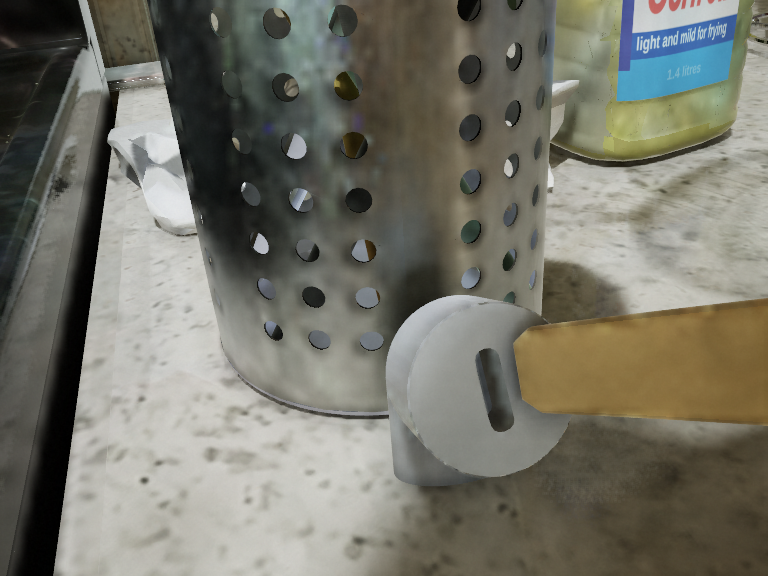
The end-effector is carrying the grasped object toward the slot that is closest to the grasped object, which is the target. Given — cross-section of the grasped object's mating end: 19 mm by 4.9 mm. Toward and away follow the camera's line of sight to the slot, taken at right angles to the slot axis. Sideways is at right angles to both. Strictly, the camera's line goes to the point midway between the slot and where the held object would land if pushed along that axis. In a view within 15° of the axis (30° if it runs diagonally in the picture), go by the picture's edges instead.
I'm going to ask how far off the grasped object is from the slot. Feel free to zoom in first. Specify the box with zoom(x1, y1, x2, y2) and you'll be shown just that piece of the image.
zoom(420, 260, 670, 510)
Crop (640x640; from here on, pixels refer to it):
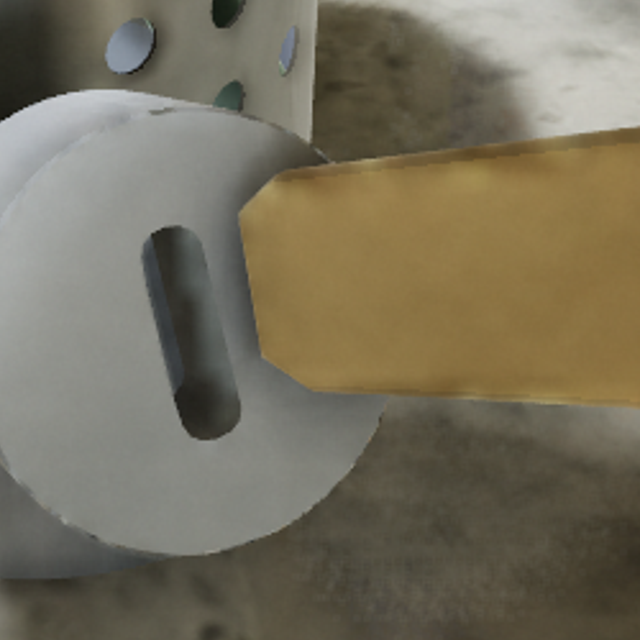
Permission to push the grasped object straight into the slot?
Not yet. Tilt the grasped object's back end 11° down in the image, pivoting on its leading end. Roll it 8° counterclockwise, as seen from its back end. Move the grasped object 7.0 mm down in the image and 3.5 mm closer to the camera. Then guide it straight in.
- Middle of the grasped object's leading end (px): [265, 282]
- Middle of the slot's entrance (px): [190, 333]
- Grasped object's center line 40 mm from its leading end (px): [507, 269]
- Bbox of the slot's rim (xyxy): [141, 226, 241, 439]
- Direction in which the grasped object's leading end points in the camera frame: [-0.24, 0.13, 0.96]
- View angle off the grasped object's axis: 24°
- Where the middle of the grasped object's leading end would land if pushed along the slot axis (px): [258, 279]
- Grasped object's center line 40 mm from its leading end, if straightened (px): [473, 371]
